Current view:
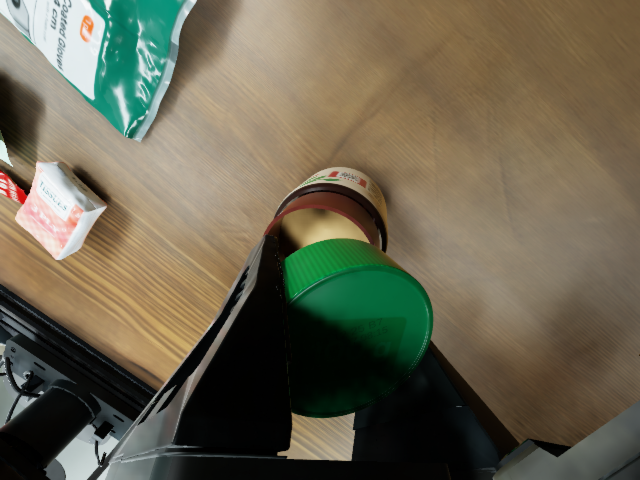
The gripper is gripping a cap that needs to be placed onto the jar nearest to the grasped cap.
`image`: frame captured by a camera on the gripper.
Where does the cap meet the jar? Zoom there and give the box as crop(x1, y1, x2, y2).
crop(210, 160, 490, 440)
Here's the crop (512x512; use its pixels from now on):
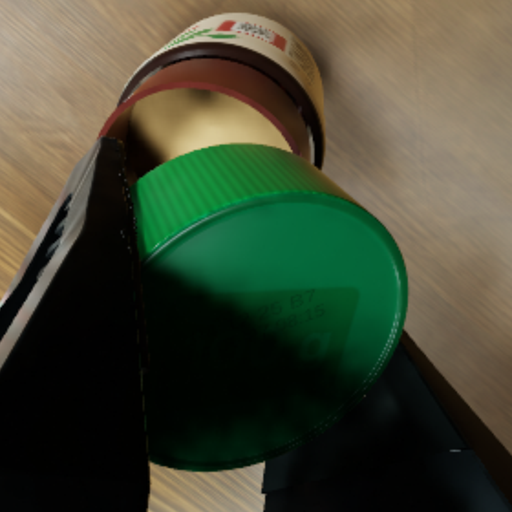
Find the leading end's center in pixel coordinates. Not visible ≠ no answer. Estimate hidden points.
(223, 275)
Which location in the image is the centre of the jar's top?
(195, 188)
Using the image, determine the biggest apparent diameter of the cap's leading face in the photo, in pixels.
286
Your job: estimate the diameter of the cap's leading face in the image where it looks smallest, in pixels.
226
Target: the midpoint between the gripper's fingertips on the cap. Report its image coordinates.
(221, 210)
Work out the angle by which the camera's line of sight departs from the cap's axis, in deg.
40
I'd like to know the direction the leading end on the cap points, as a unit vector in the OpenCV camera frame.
[-0.28, -0.35, 0.90]
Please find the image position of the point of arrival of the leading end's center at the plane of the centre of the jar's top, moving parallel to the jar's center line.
(235, 231)
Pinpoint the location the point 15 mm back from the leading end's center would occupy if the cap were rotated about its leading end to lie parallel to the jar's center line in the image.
(211, 320)
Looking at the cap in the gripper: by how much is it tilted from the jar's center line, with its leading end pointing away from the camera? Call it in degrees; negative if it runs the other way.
+12
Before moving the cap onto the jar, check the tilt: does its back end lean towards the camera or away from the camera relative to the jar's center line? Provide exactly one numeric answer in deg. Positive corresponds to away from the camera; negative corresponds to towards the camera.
-12
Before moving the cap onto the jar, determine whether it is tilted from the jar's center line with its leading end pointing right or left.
left
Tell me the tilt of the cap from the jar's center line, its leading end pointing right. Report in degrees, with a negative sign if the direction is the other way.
-26
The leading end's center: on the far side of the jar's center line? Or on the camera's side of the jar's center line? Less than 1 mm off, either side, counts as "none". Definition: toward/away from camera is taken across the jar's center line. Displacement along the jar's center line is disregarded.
far side
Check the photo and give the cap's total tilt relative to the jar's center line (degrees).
29
